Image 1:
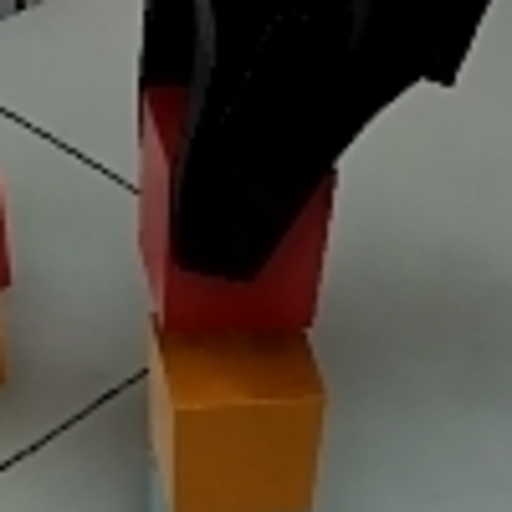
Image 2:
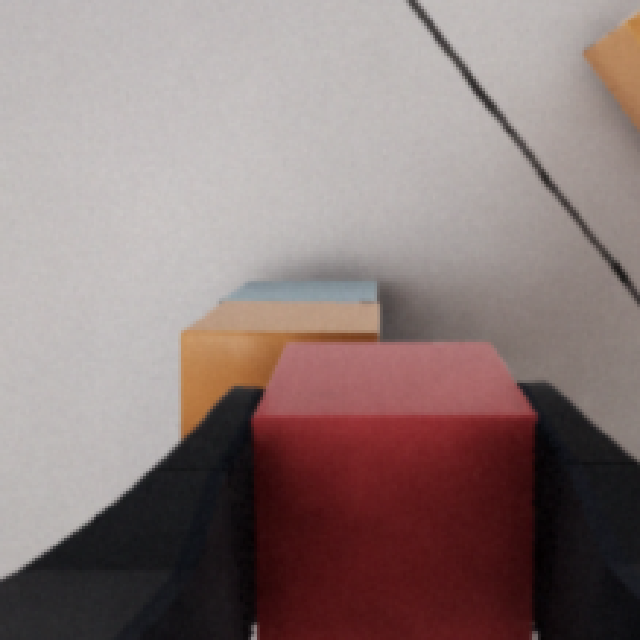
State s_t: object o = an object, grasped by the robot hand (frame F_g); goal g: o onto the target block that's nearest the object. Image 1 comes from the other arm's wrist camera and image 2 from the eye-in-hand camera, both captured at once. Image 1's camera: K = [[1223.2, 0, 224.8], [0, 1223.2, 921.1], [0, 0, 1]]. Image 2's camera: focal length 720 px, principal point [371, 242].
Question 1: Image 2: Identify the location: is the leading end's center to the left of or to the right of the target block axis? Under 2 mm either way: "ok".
right
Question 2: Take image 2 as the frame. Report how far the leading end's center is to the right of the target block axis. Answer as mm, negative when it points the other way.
21.9
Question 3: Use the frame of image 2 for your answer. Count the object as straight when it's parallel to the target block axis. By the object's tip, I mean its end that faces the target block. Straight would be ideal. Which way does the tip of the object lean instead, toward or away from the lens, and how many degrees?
Toward the lens, 2.5°
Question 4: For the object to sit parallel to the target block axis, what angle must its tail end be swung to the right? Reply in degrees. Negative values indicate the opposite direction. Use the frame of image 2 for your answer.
-1.5
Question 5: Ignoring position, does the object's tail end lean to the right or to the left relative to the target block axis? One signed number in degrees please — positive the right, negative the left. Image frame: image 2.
1.5
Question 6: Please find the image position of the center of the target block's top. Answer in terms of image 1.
[236, 351]
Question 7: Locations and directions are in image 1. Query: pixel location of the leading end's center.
[224, 286]
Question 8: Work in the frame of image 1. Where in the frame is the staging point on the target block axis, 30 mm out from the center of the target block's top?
[242, 238]
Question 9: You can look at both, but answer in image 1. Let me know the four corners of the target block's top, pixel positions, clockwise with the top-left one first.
[148, 309], [295, 299], [328, 395], [172, 408]
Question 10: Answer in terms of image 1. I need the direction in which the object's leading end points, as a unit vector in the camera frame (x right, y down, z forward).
[-0.09, 0.52, 0.85]
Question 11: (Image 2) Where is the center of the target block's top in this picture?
[278, 429]
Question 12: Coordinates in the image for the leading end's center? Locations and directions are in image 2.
[388, 441]
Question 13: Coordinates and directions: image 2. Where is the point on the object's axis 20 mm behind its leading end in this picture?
[391, 488]
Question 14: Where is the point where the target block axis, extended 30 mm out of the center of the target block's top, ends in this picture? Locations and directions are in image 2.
[251, 492]
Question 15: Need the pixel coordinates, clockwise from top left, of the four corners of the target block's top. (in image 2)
[178, 330], [379, 332], [377, 528], [180, 524]
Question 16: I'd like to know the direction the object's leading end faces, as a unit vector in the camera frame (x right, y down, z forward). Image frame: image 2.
[0.00, -0.12, 0.99]
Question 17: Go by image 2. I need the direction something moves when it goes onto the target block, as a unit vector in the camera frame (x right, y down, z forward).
[0.02, -0.08, 1.00]
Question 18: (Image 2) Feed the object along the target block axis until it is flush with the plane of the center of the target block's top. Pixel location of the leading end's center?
[388, 434]
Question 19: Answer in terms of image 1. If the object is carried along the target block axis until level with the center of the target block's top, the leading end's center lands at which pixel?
[223, 299]
